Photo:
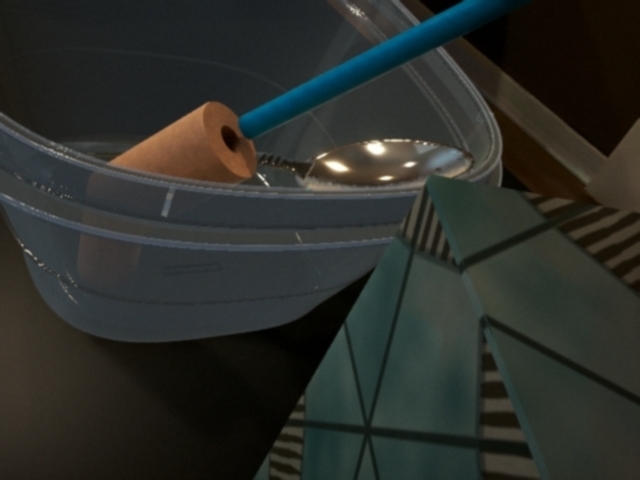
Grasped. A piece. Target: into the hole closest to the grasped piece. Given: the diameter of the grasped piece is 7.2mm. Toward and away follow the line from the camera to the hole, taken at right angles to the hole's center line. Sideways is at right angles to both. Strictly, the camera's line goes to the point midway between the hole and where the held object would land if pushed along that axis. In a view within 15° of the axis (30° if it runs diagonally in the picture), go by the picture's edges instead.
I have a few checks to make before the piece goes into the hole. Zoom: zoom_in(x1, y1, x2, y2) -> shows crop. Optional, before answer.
zoom_in(210, 30, 350, 170)
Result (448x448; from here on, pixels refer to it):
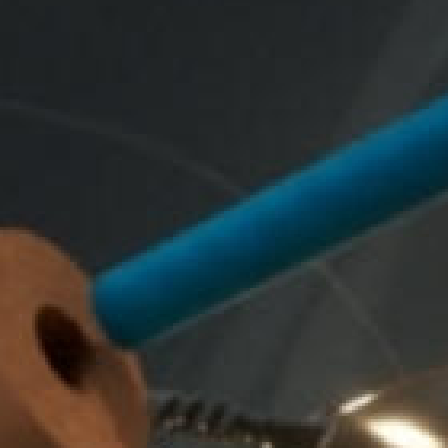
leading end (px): (109, 318)
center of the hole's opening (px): (67, 350)
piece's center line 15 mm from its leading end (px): (248, 247)
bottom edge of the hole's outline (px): (92, 393)
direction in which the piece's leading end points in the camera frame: [-0.85, 0.33, 0.41]
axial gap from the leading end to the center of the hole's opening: 2 mm
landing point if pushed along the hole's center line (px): (89, 329)
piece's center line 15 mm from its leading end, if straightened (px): (245, 241)
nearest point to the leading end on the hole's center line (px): (87, 339)
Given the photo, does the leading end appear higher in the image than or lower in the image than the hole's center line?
higher
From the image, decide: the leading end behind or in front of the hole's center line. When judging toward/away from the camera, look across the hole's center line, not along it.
behind
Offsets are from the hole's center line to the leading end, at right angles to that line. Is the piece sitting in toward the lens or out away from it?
out
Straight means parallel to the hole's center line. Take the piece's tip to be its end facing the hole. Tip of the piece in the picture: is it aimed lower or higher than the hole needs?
higher
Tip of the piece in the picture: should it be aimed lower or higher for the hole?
lower
